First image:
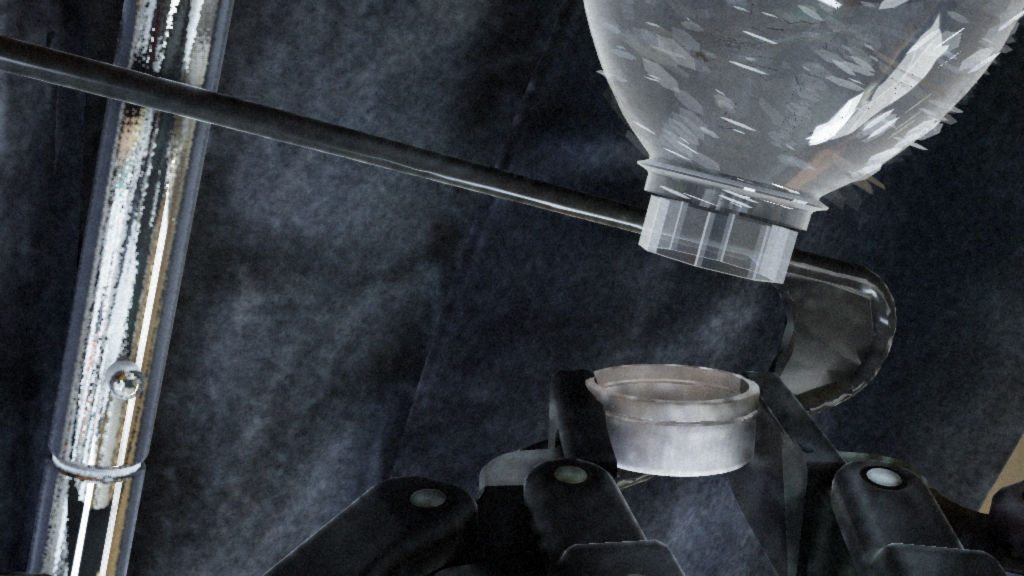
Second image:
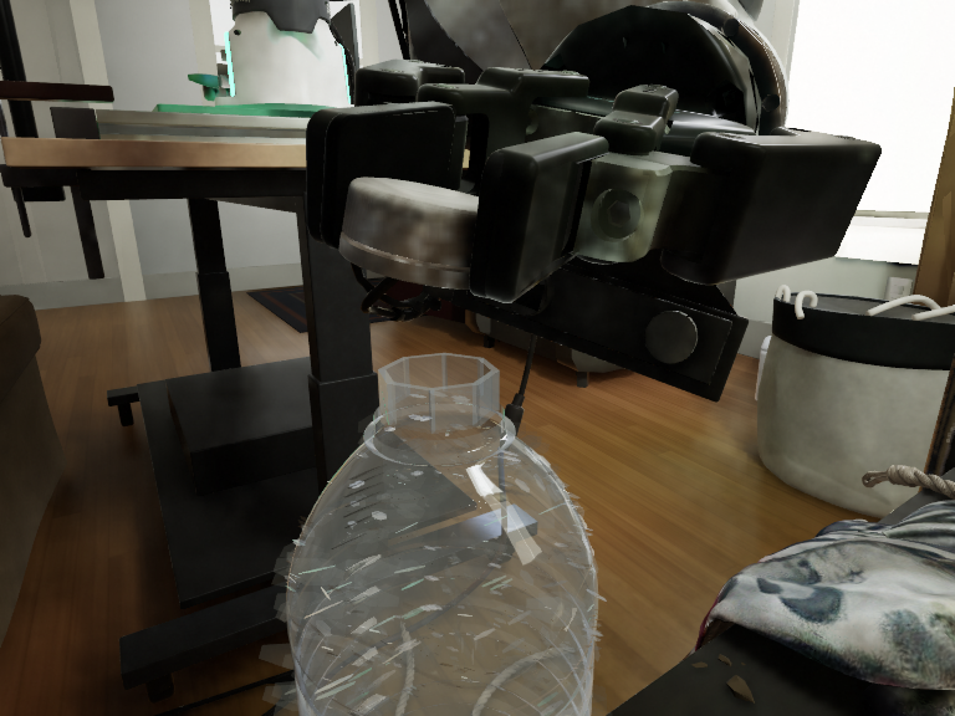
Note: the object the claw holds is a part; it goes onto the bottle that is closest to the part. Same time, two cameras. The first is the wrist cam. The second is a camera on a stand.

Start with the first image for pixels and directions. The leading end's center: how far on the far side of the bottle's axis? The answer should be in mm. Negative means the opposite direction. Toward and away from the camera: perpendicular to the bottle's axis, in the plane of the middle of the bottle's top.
5
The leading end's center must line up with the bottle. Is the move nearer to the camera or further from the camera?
Nearer
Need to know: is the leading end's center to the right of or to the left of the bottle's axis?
Left
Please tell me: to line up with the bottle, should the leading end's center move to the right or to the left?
Right
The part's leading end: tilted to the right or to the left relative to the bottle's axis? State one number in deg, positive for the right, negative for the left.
-13
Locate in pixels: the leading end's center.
(670, 381)
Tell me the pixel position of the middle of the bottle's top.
(709, 263)
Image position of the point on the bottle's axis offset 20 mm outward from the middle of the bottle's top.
(675, 384)
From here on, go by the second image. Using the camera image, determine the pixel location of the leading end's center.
(422, 263)
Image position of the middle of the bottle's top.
(438, 369)
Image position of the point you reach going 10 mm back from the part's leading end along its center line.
(432, 205)
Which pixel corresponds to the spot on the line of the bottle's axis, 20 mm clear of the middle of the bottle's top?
(435, 264)
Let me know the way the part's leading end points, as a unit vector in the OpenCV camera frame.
[-0.21, 0.91, 0.35]
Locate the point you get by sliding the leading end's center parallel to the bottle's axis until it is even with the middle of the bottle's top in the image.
(426, 378)
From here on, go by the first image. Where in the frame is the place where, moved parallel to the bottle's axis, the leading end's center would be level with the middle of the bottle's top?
(704, 259)
